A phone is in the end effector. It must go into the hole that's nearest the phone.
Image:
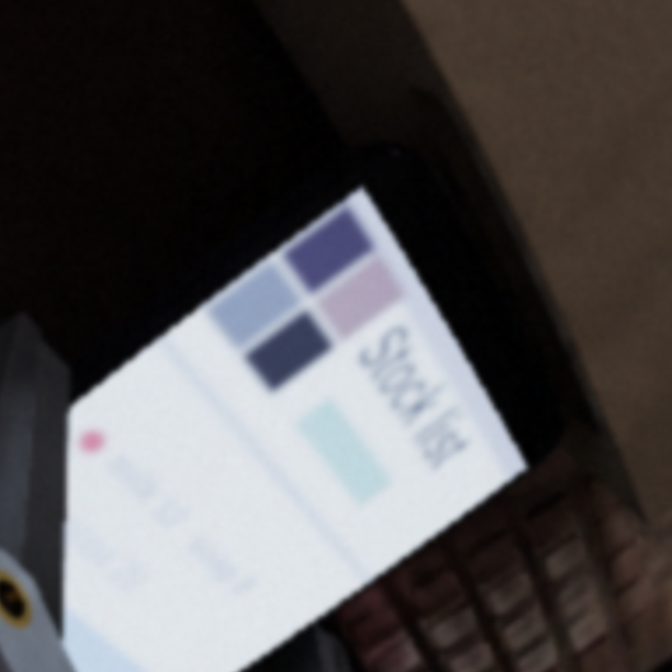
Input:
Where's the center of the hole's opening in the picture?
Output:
(520, 278)
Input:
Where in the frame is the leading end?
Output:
(499, 292)
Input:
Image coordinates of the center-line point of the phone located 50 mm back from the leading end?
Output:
(264, 465)
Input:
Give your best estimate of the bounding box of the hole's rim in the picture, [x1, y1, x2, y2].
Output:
[404, 82, 604, 440]
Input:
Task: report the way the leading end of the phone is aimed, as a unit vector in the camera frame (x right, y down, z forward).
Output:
[0.80, -0.59, -0.16]
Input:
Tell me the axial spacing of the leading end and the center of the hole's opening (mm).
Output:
2 mm
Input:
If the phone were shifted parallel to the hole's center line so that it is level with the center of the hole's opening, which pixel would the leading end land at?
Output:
(508, 284)
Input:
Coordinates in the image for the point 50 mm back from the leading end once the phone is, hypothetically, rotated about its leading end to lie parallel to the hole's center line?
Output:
(267, 471)
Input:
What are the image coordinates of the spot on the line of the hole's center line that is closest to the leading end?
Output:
(510, 286)
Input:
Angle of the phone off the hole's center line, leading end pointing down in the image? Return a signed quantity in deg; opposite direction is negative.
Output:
1
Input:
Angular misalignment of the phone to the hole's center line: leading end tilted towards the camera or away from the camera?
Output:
towards
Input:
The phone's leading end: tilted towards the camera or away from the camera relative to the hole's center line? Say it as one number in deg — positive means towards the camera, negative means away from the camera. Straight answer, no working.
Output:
3
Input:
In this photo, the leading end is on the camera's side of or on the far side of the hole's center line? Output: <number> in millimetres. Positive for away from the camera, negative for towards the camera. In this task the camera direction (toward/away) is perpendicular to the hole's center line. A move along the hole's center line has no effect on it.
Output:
8
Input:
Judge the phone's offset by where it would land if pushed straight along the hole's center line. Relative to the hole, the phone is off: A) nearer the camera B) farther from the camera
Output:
B
